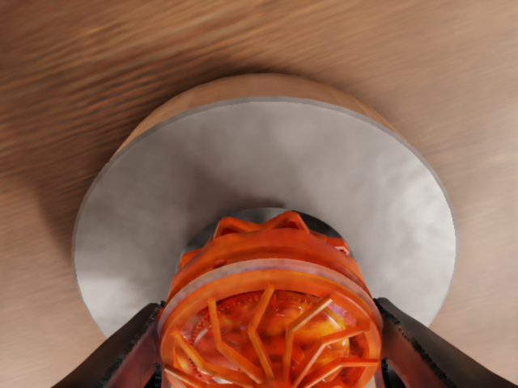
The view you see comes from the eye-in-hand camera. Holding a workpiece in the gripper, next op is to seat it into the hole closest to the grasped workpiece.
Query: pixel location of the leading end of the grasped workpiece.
[267, 283]

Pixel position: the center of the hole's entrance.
[266, 285]

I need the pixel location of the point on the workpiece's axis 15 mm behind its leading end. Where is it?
[269, 327]

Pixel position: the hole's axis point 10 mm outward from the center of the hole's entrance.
[267, 311]

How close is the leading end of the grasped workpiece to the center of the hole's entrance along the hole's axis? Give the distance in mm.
3.4 mm

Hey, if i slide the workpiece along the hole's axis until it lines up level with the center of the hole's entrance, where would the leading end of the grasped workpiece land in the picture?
[266, 275]

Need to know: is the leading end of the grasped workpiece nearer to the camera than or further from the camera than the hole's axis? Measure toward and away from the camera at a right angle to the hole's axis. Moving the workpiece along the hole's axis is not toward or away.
Nearer

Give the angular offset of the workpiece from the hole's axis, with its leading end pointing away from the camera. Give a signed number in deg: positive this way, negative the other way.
-1.3
